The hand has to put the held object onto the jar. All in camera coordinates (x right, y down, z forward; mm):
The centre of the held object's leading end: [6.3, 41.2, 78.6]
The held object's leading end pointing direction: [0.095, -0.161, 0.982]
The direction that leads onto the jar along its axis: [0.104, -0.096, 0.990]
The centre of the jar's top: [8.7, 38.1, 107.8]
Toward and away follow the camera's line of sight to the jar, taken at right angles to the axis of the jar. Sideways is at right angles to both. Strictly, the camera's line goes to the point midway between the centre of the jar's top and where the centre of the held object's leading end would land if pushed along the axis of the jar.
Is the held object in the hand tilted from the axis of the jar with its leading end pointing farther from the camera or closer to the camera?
closer

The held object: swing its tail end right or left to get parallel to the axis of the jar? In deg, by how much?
1° left

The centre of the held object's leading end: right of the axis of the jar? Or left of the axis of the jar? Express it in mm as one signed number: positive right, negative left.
0.7
